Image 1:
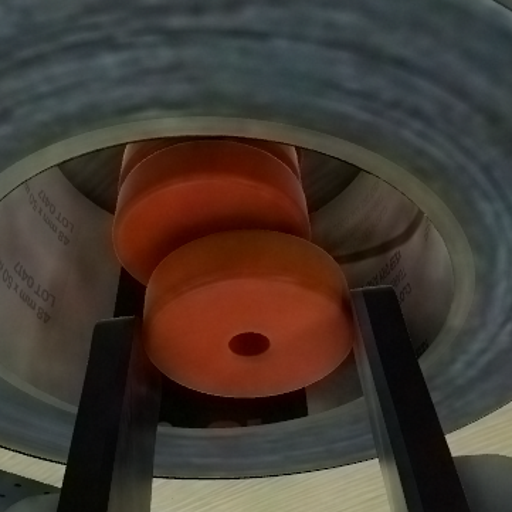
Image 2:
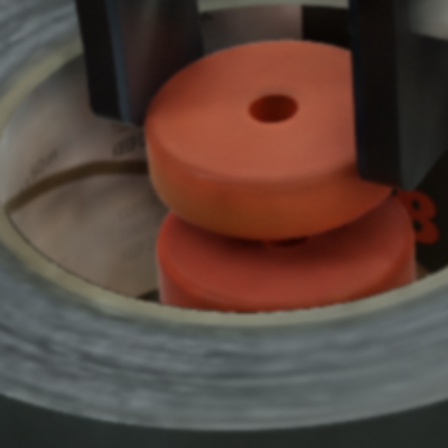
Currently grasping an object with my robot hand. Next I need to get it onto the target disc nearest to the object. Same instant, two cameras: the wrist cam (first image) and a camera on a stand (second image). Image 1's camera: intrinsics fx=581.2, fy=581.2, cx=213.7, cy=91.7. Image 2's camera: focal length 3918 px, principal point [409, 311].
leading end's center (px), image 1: [246, 293]
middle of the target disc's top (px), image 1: [211, 248]
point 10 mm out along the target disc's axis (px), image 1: [211, 295]
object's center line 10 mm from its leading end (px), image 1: [249, 343]
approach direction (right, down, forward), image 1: [0.00, -0.59, 0.80]
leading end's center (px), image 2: [278, 167]
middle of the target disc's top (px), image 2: [284, 232]
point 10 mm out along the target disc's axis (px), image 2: [280, 174]
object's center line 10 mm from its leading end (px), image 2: [273, 110]
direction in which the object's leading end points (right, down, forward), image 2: [0.06, 0.79, 0.61]
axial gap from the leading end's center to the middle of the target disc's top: 4.6 mm
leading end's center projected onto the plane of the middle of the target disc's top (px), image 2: [280, 193]
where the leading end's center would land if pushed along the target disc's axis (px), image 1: [244, 272]
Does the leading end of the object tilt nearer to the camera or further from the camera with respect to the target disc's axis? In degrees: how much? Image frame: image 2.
1° further
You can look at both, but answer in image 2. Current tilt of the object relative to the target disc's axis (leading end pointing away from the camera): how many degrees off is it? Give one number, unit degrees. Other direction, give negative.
1
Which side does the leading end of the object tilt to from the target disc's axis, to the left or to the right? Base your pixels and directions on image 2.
right
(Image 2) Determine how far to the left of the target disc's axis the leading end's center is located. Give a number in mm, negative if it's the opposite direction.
0.3
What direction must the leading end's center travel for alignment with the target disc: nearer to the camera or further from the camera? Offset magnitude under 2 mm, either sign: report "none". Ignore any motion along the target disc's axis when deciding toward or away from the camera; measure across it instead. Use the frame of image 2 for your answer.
nearer
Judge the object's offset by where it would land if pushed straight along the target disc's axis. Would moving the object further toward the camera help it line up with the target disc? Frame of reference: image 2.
Yes
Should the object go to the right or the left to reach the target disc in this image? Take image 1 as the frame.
The left
